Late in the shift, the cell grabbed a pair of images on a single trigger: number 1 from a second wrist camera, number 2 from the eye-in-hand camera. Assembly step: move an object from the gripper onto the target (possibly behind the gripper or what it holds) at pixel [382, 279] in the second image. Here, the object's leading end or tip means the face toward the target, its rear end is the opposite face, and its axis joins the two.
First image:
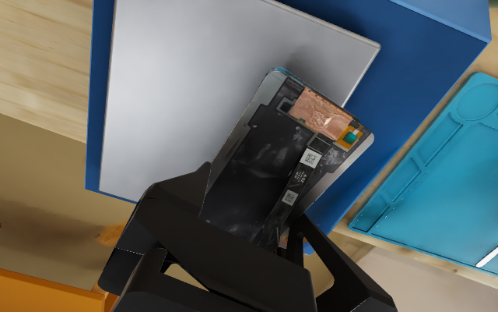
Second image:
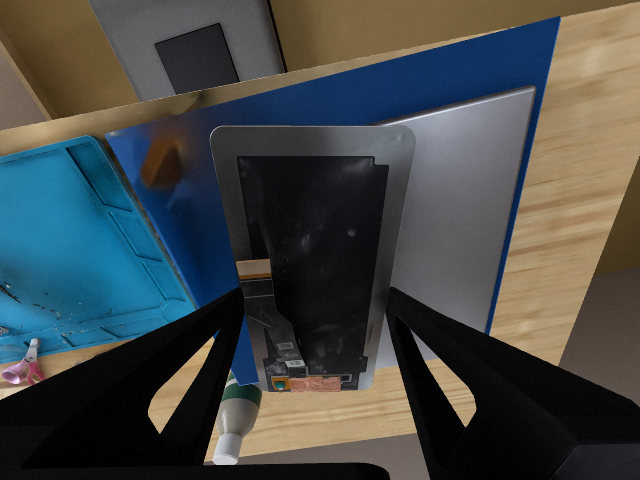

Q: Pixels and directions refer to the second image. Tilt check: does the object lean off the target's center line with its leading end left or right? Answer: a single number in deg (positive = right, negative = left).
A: 1.0
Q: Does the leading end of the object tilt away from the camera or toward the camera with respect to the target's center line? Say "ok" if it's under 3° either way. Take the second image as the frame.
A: ok
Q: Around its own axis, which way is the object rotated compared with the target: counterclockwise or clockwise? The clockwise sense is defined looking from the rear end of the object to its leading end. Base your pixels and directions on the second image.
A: Clockwise
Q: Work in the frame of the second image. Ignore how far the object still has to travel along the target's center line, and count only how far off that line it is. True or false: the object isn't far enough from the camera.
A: True
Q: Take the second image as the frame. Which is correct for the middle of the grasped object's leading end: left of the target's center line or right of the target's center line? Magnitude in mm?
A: Left, 40.3 mm
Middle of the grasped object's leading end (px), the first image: (253, 194)
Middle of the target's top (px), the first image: (210, 133)
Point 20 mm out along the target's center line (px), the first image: (204, 147)
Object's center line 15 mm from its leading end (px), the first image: (252, 209)
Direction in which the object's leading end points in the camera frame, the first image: [0.05, -0.50, 0.86]
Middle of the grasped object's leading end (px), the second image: (315, 298)
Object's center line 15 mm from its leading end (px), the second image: (315, 321)
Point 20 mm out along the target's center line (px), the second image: (392, 300)
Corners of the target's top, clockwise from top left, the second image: (217, 148), (539, 85), (480, 357), (298, 383)
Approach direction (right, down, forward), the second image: [-0.03, -0.42, 0.91]
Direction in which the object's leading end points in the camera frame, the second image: [-0.02, -0.45, 0.89]
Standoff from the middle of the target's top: 28.4 mm
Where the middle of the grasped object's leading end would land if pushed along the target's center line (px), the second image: (315, 268)
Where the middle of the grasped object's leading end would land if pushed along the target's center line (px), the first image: (255, 170)
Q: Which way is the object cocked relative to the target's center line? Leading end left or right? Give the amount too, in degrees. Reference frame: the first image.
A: Left, 1.0°
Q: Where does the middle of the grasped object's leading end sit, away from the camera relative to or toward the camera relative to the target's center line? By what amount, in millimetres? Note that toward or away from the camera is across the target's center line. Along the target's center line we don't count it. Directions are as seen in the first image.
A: Away, 22.4 mm
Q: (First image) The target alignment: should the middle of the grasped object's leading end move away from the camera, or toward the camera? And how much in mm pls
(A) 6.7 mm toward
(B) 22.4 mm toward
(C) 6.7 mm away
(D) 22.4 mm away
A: B
